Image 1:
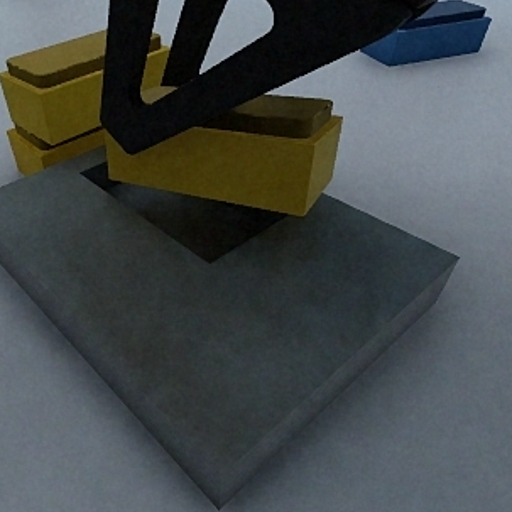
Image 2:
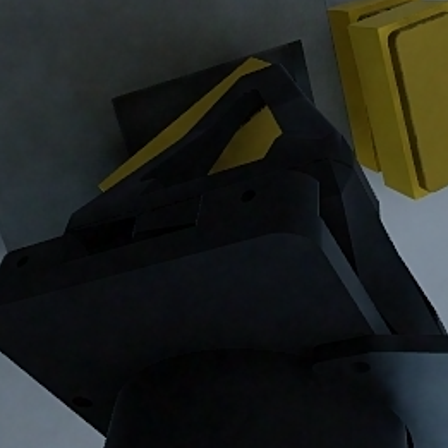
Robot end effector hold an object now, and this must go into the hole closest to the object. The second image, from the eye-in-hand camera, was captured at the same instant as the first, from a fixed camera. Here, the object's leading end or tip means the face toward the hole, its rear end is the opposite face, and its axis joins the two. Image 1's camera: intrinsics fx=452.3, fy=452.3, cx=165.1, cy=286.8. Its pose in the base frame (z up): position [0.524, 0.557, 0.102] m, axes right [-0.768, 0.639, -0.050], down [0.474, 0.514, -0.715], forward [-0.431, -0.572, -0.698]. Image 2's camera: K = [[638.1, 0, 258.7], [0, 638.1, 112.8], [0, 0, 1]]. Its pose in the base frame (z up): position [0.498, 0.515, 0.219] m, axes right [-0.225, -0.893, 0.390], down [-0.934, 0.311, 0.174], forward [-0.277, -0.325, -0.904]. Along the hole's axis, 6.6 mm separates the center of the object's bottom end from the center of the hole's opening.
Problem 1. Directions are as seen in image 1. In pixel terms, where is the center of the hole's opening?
[178, 190]

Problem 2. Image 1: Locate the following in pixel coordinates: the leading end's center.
[218, 179]

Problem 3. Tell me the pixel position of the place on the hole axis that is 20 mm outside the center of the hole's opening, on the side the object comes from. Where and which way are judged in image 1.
[176, 134]

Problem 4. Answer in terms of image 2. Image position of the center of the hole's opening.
[224, 118]

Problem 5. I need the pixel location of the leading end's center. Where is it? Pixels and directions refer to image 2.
[202, 152]

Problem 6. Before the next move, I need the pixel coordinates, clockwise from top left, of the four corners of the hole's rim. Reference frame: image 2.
[111, 98], [300, 39], [321, 135], [143, 202]

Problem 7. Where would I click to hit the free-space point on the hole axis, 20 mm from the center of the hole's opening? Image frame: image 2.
[246, 130]

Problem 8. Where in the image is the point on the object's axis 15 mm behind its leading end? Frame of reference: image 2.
[224, 168]

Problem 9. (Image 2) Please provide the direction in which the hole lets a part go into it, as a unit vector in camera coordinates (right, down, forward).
[-0.39, -0.17, 0.90]

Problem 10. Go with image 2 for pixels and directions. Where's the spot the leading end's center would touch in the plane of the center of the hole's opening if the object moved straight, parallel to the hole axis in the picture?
[196, 148]

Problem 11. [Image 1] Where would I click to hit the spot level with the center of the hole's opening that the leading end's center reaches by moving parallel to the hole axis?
[217, 197]

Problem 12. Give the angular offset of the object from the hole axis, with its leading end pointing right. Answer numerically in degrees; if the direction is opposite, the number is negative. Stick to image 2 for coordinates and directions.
-9

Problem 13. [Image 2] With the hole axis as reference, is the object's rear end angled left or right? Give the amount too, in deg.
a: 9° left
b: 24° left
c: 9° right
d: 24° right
c

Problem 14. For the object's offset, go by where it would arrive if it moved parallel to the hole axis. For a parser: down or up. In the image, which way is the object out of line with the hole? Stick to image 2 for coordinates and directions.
down

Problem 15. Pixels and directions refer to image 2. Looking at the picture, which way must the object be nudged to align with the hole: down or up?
Up

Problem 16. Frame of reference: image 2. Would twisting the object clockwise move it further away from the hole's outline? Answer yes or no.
No

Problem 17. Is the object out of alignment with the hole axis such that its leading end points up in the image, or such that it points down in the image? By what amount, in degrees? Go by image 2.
Up, 6°

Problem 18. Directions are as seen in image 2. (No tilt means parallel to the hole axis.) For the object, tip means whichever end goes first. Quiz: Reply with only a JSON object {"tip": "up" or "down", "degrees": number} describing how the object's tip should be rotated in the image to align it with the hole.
{"tip": "down", "degrees": 6}
